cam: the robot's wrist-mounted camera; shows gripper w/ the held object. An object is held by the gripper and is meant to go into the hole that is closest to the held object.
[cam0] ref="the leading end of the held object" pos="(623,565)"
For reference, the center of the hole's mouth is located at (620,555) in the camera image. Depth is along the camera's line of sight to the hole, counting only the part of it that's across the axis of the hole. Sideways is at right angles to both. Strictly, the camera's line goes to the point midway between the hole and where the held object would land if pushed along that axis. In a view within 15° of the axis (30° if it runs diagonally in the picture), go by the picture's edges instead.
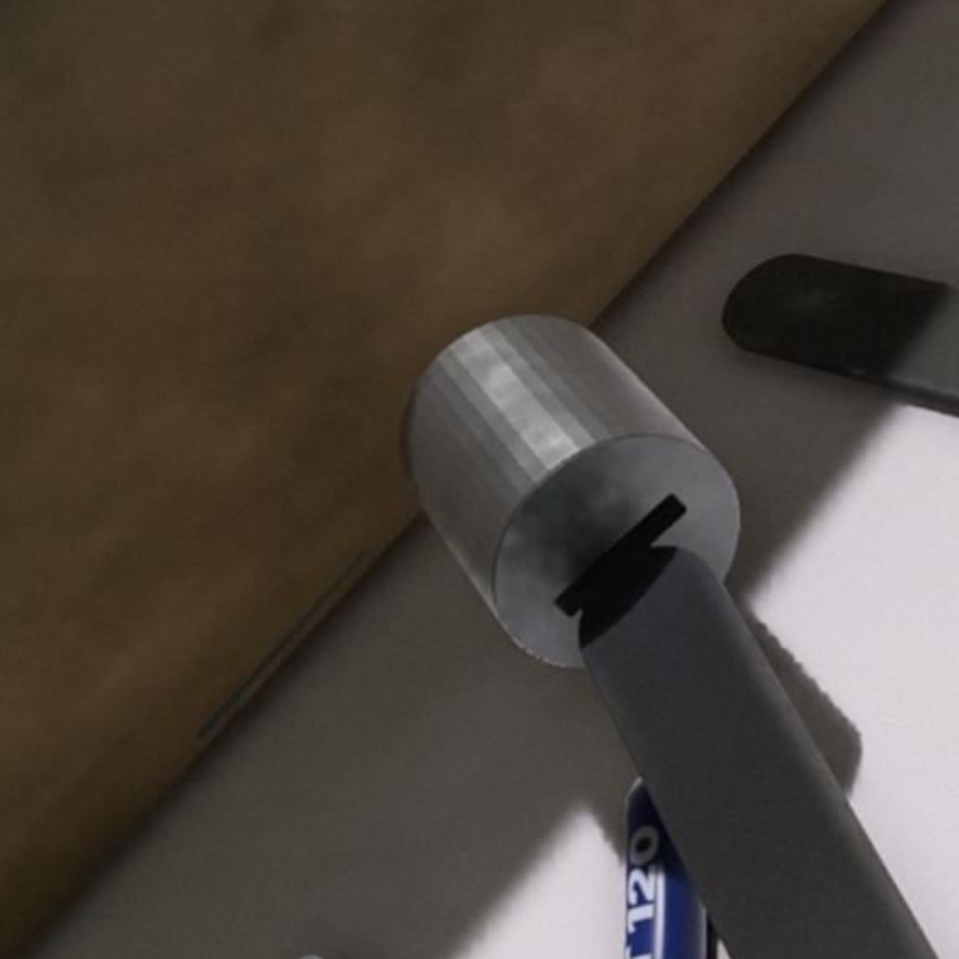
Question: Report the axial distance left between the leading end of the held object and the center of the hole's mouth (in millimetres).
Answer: 1.3 mm

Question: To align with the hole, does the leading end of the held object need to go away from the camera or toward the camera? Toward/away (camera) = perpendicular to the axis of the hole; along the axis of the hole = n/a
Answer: Toward

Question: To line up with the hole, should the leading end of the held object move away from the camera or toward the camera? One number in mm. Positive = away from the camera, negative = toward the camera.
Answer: -0.6

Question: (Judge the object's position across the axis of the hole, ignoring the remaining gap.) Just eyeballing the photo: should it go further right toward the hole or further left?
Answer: It should go further right.

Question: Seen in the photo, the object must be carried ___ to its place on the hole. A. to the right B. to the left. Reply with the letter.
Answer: A

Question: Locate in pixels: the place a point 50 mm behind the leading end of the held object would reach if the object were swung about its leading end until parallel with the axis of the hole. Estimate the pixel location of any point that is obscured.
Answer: (790,772)

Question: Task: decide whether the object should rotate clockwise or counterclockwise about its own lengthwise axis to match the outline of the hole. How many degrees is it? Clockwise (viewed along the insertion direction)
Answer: Counterclockwise, 1 degree

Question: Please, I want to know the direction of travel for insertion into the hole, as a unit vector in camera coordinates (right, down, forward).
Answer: [-0.46, -0.47, 0.75]

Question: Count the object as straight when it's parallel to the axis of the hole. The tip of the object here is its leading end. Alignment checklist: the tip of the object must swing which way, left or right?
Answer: left

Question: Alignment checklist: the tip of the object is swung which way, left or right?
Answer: right

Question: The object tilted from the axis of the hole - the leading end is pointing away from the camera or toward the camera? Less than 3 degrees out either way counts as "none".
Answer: Toward

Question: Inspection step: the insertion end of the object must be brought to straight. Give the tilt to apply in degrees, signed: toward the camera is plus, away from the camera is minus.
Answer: -10°

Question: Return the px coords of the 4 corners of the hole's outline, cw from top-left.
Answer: (551,601), (671,491), (689,510), (570,619)

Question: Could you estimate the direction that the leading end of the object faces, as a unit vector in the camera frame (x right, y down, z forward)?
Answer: [-0.41, -0.66, 0.63]

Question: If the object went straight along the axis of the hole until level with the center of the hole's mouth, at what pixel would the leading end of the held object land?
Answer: (619,561)

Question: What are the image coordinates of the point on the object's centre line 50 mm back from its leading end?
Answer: (768,839)
